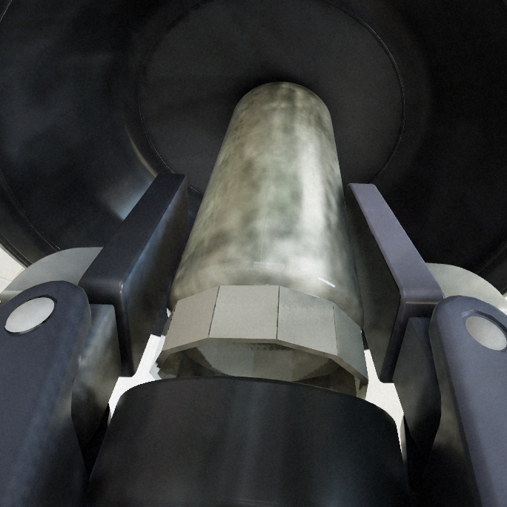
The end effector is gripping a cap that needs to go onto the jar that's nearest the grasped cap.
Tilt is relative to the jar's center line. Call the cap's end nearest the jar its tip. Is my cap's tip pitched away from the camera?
No.

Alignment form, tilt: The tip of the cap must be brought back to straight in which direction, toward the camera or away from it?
The tip must be brought back 3° away from the camera.
